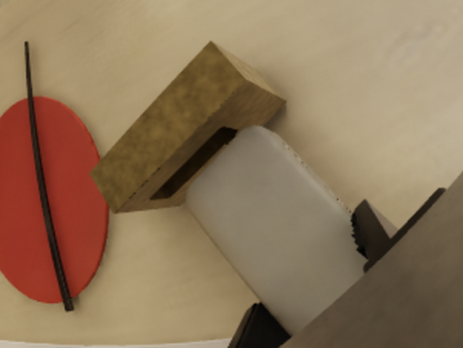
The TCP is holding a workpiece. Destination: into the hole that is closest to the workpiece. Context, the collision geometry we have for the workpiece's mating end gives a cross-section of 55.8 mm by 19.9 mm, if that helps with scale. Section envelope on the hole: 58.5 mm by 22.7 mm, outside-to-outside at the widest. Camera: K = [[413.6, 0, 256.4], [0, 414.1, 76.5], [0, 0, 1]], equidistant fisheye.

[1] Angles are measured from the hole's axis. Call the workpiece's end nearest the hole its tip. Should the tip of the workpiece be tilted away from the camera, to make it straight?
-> No

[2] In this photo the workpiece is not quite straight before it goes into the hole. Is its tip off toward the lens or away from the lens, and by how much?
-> Away from the lens, 7°

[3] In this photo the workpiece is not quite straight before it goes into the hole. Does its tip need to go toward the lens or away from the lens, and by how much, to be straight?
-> Toward the lens, 7°

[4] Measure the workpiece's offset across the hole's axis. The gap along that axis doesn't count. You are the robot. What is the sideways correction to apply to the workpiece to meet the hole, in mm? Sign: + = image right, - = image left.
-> -14 mm

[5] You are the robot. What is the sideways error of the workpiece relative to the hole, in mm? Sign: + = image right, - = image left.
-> +14 mm

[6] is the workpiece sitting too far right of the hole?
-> yes

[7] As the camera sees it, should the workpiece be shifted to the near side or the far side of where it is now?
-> the far side
